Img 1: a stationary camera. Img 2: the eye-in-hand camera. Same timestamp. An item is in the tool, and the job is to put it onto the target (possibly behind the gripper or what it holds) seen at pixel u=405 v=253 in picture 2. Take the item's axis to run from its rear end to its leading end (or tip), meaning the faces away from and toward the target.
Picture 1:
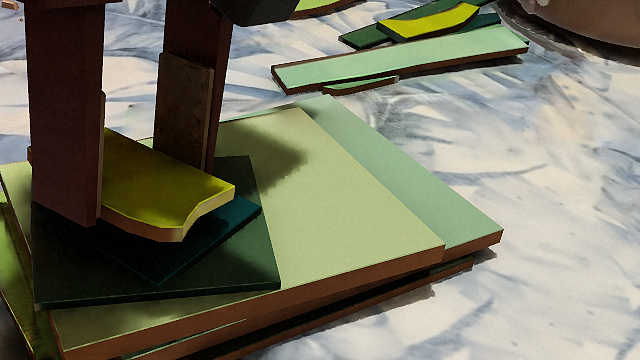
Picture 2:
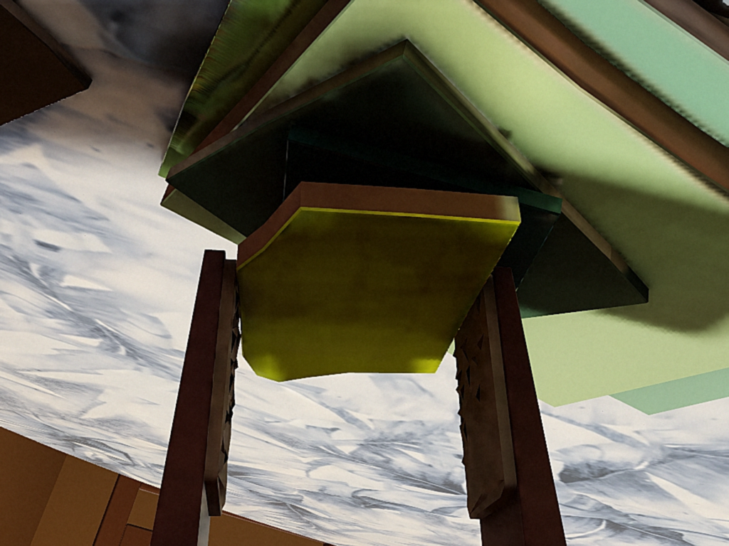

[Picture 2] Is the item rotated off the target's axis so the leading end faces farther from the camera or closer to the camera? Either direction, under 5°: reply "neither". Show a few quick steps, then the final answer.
If it were straight, the item would be seen about 65° from end-on
It's seen about 62° from end-on
Its rear end leans 65 - 62 = 3° closer to the camera, so its leading end points farther from the camera
Final answer: neither
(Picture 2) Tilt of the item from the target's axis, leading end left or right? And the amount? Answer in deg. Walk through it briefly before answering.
Leading end at (353, 293)
10 mm back along its center line: (353, 341)
If it were straight, that would be at (340, 341)
The difference has a component of 12.4 px right
At about 5.42 px/mm, that's 12.4 / 5.42 = 2.3 mm
Its rear end leans asin(2.3 / 10) = 13° that way, so its leading end points left
Final answer: 13° left
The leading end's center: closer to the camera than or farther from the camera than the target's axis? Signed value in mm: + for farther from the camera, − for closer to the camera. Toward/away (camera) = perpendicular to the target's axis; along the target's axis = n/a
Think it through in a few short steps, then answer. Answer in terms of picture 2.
Picture 2: leading end at (353, 293), target at (405, 253)
Picture 1: leading end at (128, 187), target at (151, 207)
Let g be the gap along the axis, d the offset away from picture 2's camera, and s the offset to the right in picture 2
s ≈ -8.1 mm
In picture 2 it looks 9.8 mm out along the axis: 0.87 g + 0.48 d + 0.01 s = 9.8
In picture 1 it looks 6.7 mm out along the axis: 0.78 g - 0.44 d + 0.45 s = 6.7
Solving: g = 12.3 mm, d = -1.7 mm
Final answer: -1.7
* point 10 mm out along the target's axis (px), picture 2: (395, 297)
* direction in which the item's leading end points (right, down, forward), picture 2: [-0.02, -0.87, 0.50]
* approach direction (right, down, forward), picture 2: [0.22, -0.87, 0.45]
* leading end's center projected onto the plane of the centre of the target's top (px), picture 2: (367, 239)
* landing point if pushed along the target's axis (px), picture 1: (130, 216)
